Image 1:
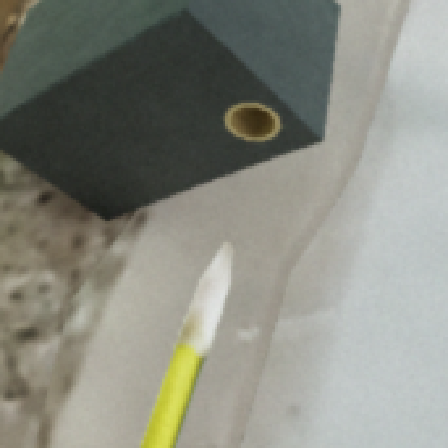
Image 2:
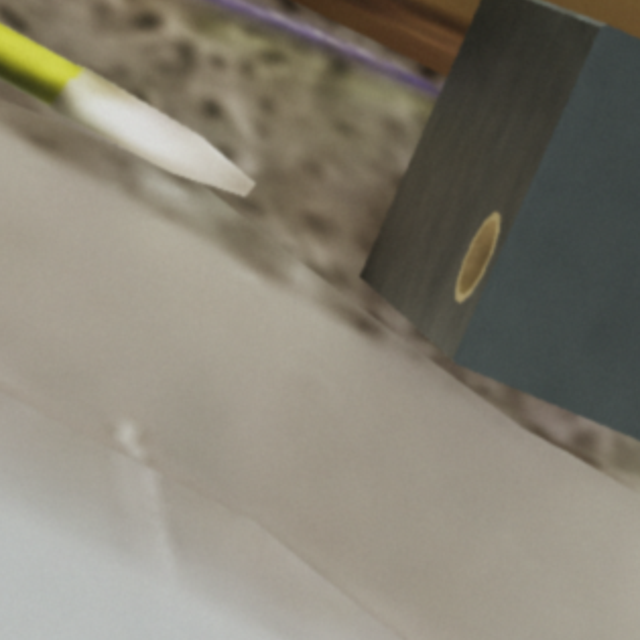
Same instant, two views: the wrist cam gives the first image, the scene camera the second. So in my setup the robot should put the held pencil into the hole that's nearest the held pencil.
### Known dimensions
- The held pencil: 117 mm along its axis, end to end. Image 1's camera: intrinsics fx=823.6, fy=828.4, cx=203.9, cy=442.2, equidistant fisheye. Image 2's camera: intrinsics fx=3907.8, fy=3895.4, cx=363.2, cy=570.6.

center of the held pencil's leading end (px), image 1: [228, 245]
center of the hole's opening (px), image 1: [252, 122]
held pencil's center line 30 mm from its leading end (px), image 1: [178, 386]
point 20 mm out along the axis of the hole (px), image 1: [237, 202]
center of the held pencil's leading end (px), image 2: [251, 189]
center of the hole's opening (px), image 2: [477, 257]
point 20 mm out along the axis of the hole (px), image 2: [320, 190]
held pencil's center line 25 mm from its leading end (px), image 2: [59, 83]
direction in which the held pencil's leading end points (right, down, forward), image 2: [0.87, 0.47, 0.17]
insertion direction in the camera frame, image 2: [0.90, 0.36, 0.24]
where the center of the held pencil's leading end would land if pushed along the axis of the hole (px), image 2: [460, 278]
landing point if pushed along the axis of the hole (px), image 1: [248, 137]

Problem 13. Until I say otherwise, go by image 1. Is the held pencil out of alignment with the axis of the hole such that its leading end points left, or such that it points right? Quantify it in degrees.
right, 7°

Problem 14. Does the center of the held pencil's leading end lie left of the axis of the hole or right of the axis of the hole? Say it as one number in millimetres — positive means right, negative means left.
-0.2

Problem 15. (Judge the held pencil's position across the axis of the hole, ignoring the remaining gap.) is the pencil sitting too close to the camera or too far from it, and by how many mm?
too far from the camera, 4.9 mm

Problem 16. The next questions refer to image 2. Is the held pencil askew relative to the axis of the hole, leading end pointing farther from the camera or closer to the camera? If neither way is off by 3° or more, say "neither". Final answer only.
closer

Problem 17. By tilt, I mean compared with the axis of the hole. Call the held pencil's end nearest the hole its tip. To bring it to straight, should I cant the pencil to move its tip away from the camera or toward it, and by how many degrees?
Tip away from the camera, 4°

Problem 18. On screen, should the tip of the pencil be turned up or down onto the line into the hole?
up

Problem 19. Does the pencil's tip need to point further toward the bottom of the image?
No
